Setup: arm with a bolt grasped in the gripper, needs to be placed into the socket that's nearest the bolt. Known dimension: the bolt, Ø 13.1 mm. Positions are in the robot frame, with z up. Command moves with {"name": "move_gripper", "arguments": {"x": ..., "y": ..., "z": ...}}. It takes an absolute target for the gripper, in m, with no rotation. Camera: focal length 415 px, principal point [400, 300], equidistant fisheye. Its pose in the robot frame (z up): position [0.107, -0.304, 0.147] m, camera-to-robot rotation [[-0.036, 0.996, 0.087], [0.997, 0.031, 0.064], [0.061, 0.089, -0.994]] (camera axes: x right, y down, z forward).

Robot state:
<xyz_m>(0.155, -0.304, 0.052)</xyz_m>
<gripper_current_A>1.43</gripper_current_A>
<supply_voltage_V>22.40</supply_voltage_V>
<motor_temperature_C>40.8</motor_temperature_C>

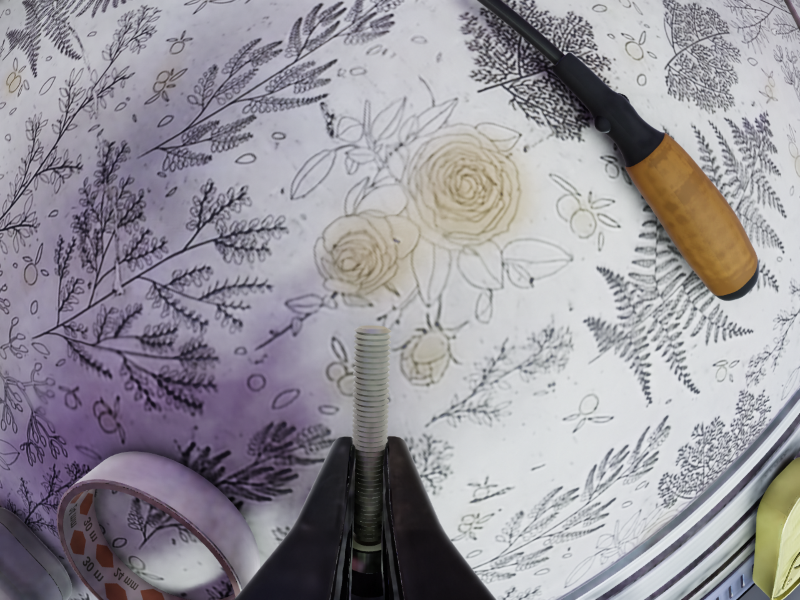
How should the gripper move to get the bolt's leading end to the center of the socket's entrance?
{"name": "move_gripper", "arguments": {"x": 0.162, "y": -0.304, "z": 0.052}}
